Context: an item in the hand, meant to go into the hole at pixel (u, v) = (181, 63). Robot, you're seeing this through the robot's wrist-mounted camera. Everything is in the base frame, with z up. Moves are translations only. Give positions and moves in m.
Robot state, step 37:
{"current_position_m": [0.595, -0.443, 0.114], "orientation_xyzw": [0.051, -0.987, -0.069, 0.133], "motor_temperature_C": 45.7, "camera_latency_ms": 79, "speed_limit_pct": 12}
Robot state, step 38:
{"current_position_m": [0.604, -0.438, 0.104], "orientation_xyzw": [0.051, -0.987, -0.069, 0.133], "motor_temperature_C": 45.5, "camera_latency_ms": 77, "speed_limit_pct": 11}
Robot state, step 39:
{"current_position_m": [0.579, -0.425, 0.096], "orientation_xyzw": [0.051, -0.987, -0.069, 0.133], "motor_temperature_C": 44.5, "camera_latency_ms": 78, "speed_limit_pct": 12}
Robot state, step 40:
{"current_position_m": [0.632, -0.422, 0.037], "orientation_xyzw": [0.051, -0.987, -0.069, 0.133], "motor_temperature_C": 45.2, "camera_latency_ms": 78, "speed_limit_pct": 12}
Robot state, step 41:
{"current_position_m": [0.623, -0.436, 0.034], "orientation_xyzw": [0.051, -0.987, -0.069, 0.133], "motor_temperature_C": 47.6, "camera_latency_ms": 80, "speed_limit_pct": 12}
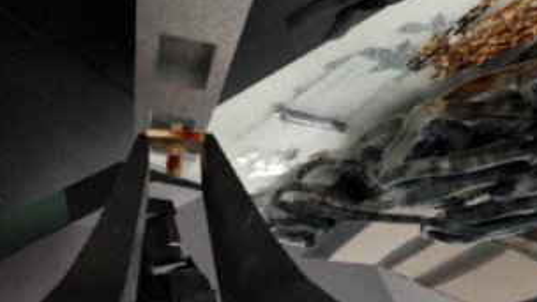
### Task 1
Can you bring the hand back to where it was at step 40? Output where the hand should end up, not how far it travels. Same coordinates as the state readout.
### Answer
[0.632, -0.422, 0.037]
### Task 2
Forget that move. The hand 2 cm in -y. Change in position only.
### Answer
[0.000, -0.020, 0.000]
